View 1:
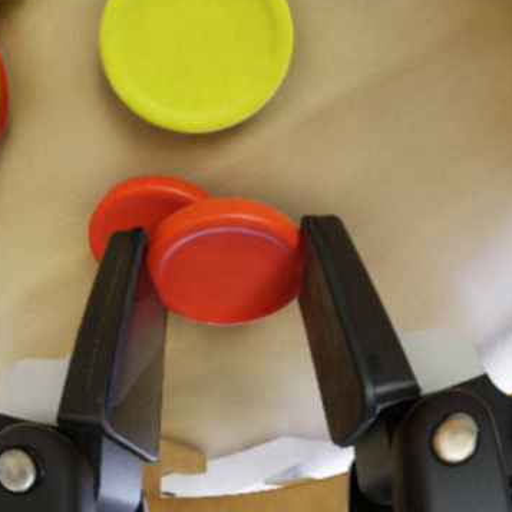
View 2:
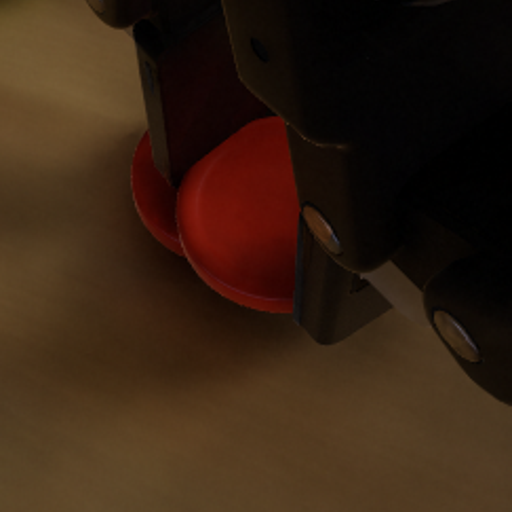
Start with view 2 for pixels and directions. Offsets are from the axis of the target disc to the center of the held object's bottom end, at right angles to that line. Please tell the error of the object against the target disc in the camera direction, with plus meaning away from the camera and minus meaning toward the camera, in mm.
-11 mm

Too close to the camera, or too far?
Too close.

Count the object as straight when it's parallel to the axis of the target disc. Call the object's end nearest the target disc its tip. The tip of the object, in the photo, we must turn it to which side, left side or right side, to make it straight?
left

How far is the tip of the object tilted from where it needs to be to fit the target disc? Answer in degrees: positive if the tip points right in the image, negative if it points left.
+2°

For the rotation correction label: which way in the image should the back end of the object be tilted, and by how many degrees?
Right, 2°

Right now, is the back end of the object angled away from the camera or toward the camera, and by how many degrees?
Toward the camera, 2 degrees

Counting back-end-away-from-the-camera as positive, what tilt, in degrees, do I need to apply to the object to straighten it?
2 degrees

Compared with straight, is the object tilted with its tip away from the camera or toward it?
It's tilted with its tip away from the camera.

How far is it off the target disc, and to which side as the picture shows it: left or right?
9 mm to the right

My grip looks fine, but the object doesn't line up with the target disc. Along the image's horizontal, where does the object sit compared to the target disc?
To the right of it.

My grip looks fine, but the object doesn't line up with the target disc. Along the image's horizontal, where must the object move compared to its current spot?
To the left of it.
